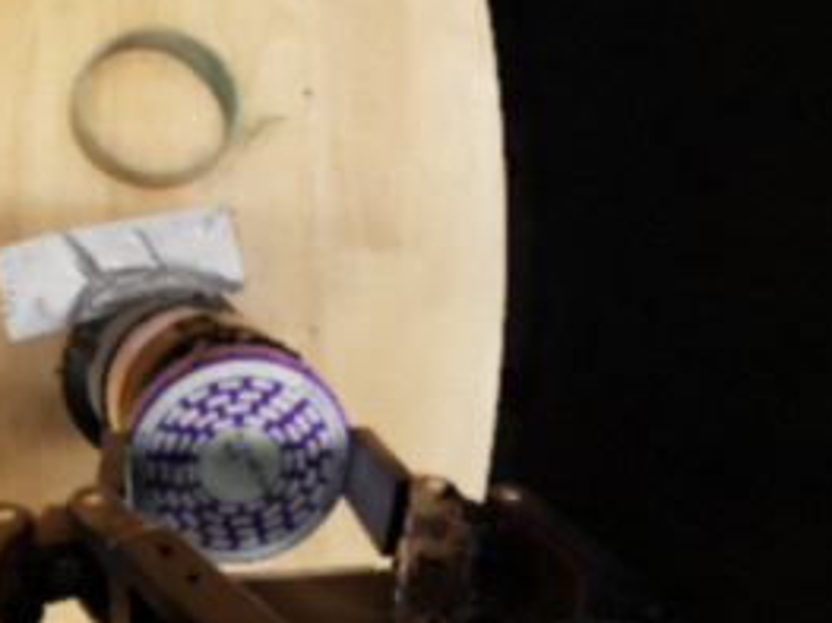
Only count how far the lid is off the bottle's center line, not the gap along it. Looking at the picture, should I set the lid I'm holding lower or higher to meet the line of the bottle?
higher
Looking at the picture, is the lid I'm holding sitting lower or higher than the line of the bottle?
lower
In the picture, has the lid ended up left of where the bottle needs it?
Yes
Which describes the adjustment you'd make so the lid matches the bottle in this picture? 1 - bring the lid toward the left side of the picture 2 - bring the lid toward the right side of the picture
2
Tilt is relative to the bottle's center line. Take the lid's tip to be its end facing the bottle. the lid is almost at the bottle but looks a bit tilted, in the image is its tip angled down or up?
its tip is angled up.
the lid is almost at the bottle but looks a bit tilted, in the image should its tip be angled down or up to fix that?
its tip should be angled down.
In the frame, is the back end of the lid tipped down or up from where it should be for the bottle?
down
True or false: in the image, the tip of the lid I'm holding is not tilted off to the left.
True
